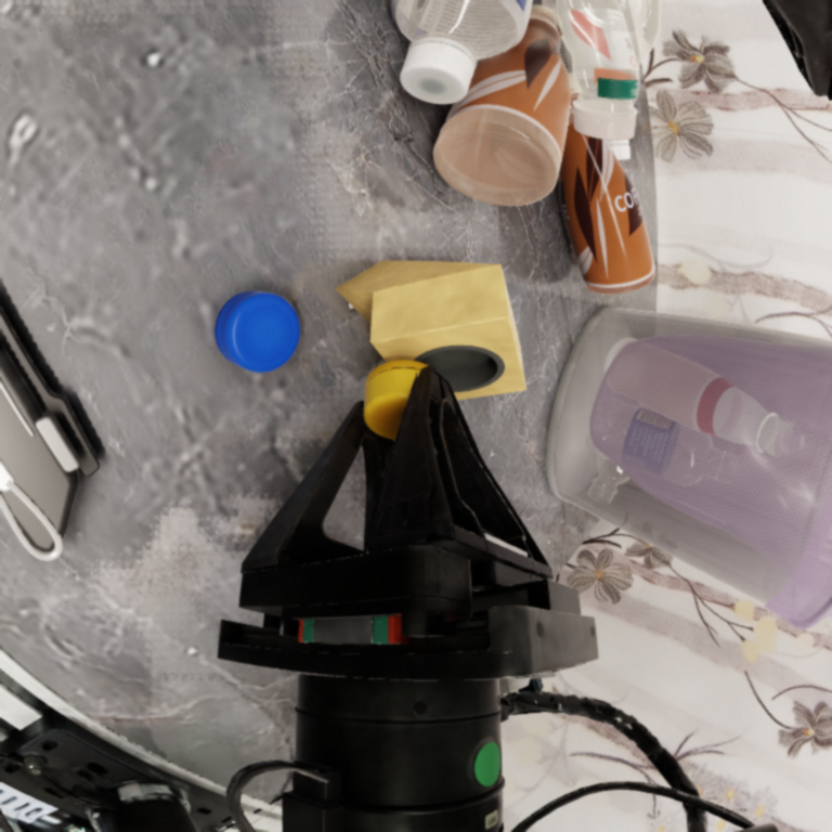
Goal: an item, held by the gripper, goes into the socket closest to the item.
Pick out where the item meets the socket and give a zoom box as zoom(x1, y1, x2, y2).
zoom(230, 260, 550, 580)
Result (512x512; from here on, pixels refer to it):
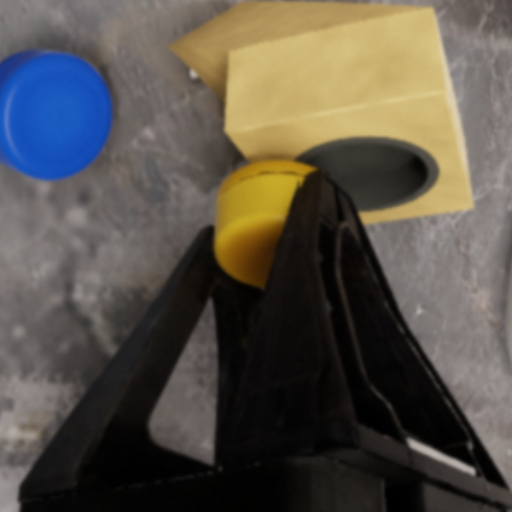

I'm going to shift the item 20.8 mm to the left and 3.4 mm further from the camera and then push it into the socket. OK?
No. That move goes the wrong way. Swing the item's rear end 12° further from the camera, pivoting on its leading end. Move the item 20.8 mm to the right and 3.4 mm further from the camera. Then push it straight in.
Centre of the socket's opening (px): [362, 177]
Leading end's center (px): [279, 201]
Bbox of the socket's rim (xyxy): [297, 143, 428, 207]
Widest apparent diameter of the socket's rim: 131 px
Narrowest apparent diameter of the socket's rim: 64 px
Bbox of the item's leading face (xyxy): [217, 159, 341, 238]
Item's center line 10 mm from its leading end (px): [278, 234]
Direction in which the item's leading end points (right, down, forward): [0.00, -0.82, 0.58]
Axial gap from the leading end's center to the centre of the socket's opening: 8.0 mm
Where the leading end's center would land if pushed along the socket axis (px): [279, 173]
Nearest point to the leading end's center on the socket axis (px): [364, 206]
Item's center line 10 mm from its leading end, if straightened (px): [278, 239]
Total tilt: 12°
